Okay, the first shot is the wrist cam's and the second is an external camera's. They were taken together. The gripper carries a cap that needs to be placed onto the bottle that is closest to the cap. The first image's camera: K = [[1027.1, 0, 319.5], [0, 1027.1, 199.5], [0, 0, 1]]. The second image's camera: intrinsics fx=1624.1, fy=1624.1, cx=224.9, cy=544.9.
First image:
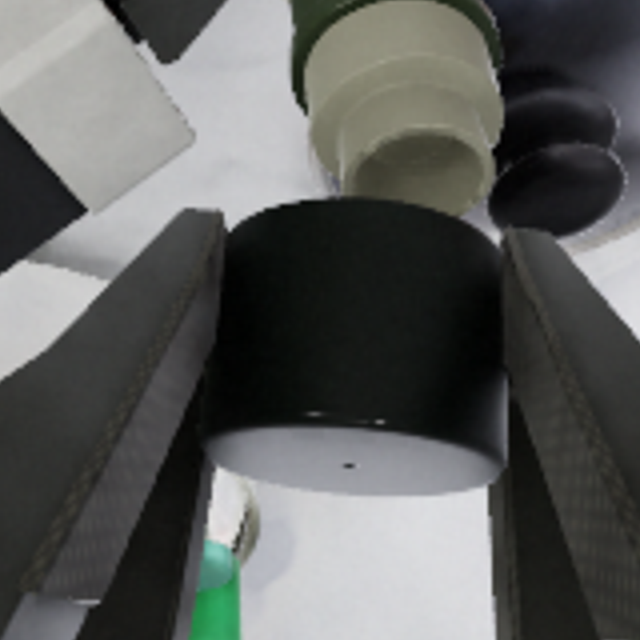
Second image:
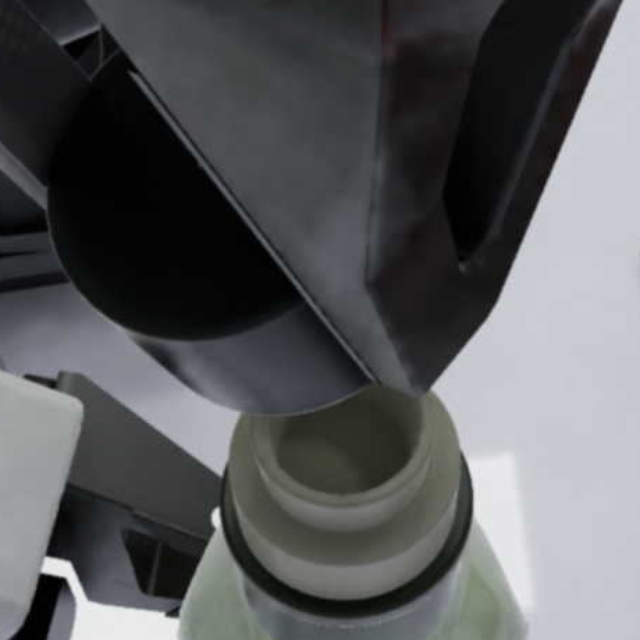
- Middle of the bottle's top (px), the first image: (419, 182)
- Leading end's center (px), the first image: (363, 260)
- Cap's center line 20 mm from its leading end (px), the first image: (350, 446)
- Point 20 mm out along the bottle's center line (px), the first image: (448, 316)
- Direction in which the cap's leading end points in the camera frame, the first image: [0.08, -0.89, 0.46]
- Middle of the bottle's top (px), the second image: (342, 420)
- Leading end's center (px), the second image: (291, 264)
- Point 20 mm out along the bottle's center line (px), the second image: (341, 326)
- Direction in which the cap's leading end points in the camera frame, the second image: [0.35, 0.22, 0.91]
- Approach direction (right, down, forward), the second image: [0.07, 0.35, 0.93]
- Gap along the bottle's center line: 15.4 mm
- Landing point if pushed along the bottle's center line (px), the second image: (296, 340)
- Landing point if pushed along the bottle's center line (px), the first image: (346, 158)
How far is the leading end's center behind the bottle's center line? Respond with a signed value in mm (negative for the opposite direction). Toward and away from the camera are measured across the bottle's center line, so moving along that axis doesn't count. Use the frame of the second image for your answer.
9.3
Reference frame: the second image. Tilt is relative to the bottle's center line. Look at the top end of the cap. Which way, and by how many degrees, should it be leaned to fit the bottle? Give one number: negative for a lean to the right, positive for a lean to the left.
-17°
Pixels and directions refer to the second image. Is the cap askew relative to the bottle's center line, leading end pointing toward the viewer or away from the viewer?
Away
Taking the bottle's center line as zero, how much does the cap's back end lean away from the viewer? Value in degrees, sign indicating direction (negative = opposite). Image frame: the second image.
-6
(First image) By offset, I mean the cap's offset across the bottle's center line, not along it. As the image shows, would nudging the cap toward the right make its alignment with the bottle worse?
No
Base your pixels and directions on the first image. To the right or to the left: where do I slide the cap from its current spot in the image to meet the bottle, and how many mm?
To the right, 8.0 mm
